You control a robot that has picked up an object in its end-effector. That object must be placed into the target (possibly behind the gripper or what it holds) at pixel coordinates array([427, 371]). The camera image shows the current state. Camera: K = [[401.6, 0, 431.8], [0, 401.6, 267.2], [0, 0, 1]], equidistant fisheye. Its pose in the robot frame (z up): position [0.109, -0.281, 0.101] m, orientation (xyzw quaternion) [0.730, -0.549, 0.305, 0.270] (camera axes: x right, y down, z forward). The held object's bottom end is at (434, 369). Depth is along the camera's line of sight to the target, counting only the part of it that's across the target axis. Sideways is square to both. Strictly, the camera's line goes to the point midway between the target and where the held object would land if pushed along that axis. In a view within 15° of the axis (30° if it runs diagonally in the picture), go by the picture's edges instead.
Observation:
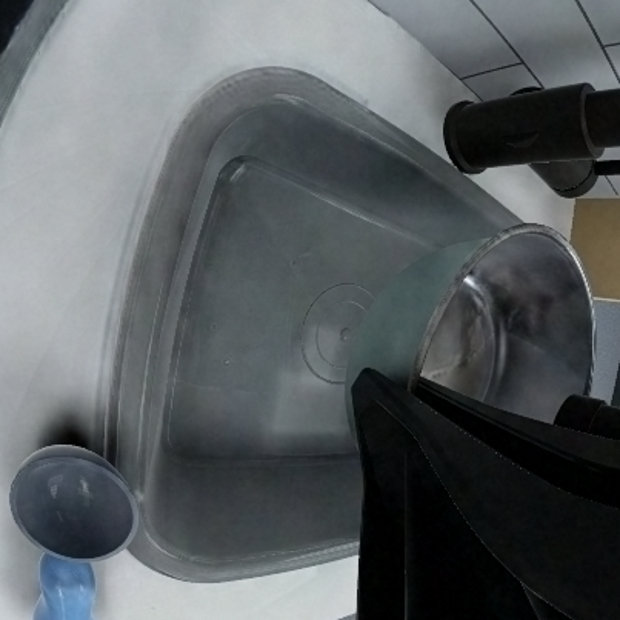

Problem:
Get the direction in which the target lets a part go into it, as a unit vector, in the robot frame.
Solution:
[0.00, 0.00, -1.00]
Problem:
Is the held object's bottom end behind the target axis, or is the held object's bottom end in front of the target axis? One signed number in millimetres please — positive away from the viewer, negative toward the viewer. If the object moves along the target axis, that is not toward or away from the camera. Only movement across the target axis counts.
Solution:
-2.4
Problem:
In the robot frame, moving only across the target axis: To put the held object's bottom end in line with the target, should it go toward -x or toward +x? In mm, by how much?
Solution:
1.7 mm -x
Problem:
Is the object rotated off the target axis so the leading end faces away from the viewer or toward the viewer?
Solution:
Away
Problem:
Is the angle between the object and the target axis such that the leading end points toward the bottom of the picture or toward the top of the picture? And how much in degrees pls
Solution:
0°
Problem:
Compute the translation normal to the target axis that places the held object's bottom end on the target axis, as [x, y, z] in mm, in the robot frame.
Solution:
[-1.7, -2.2, 0.0]
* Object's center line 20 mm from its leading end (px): (470, 380)
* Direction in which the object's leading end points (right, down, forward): [-0.70, -0.04, 0.71]
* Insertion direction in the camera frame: [-0.74, -0.06, 0.67]
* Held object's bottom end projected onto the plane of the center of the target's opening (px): (424, 366)
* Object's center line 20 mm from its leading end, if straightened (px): (472, 380)
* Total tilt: 4°
